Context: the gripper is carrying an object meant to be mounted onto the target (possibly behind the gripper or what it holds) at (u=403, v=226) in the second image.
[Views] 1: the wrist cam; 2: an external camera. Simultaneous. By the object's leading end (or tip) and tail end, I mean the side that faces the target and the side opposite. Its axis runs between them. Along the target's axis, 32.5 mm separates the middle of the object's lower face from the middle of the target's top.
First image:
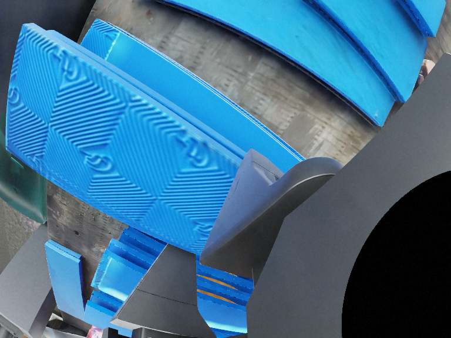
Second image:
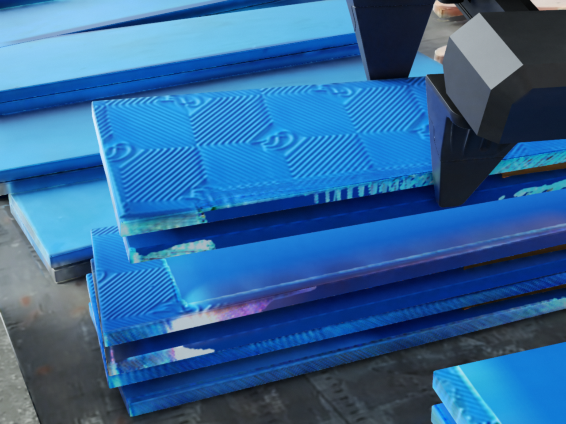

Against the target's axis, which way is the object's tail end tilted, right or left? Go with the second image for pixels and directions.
right
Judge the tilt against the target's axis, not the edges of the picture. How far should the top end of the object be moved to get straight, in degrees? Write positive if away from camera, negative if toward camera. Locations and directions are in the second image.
+7°
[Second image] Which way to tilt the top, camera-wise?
Away from the camera.
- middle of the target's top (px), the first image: (216, 164)
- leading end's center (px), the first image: (225, 202)
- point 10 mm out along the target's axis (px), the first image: (216, 170)
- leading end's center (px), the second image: (436, 167)
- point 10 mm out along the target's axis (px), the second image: (404, 207)
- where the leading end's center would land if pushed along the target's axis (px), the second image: (432, 229)
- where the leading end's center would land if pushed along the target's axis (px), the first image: (224, 179)
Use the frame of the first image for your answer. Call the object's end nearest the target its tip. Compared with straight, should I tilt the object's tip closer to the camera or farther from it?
Farther from the camera.
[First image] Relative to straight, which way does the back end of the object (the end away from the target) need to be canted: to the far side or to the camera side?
Camera side
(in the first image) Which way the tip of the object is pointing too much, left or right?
It points too much to the right.
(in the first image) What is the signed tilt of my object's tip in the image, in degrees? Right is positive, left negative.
3°
